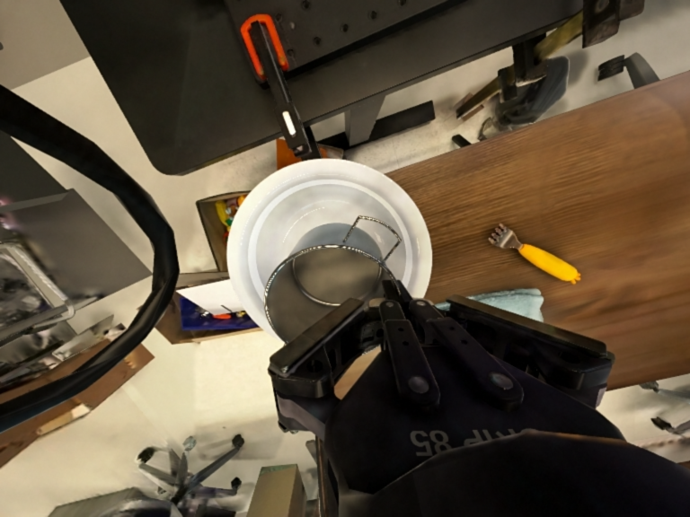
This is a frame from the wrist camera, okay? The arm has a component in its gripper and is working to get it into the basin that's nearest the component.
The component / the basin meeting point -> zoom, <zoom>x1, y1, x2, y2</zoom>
<zoom>130, 0, 510, 380</zoom>
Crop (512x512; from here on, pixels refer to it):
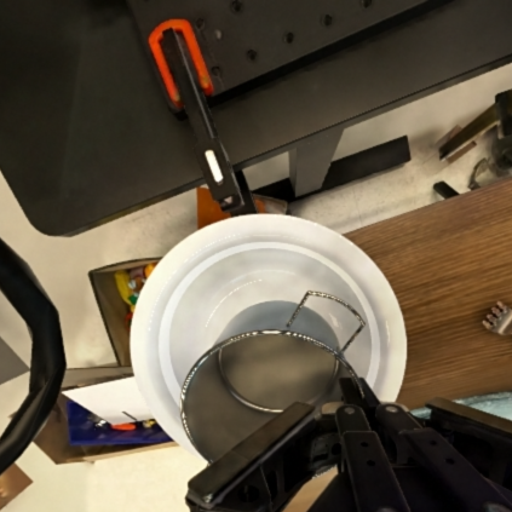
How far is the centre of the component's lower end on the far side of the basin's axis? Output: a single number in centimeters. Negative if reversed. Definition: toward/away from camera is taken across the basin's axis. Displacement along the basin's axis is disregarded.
-0.49
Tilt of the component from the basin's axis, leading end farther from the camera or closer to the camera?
Closer
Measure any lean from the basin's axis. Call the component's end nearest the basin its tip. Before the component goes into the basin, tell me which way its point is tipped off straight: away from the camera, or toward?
Toward
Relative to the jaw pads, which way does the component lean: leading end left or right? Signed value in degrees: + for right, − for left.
1
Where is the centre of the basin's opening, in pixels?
(267, 360)
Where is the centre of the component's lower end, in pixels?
(278, 361)
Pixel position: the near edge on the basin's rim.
(290, 223)
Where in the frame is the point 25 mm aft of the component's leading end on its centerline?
(276, 378)
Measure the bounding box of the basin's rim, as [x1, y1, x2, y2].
[138, 221, 396, 467]
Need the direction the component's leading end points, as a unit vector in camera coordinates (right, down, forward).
[0.01, -0.40, 0.92]
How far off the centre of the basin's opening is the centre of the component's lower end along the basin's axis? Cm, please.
Unclear from this far: about 0.80 to 3.10 cm. A closer look would help.
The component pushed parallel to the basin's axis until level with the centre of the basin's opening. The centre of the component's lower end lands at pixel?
(279, 356)
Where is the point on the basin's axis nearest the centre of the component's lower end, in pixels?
(266, 365)
